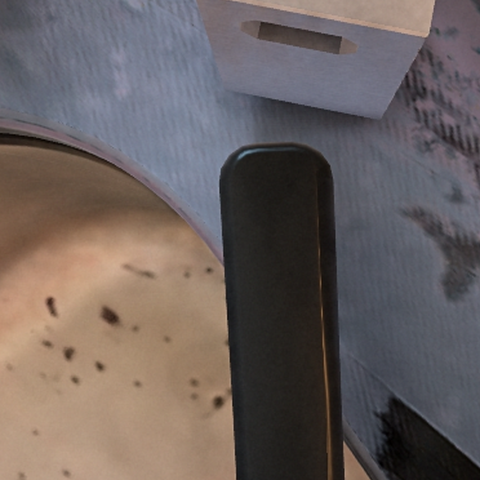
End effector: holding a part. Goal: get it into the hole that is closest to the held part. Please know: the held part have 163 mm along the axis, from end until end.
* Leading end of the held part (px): (273, 144)
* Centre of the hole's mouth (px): (298, 37)
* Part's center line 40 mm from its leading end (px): (285, 410)
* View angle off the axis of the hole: 76°
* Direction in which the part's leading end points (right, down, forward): [-0.04, -0.97, 0.26]

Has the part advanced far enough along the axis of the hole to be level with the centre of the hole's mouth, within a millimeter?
No
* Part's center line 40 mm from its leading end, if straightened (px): (220, 403)
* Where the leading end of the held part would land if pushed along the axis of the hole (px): (295, 38)

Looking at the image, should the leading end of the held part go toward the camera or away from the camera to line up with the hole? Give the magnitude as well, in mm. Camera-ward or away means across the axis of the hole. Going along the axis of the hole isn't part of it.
Toward, 0.5 mm

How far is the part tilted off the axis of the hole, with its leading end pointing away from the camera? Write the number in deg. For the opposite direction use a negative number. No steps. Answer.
4

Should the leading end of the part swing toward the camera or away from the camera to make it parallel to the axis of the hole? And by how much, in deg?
Toward, 4°
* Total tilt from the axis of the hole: 14°
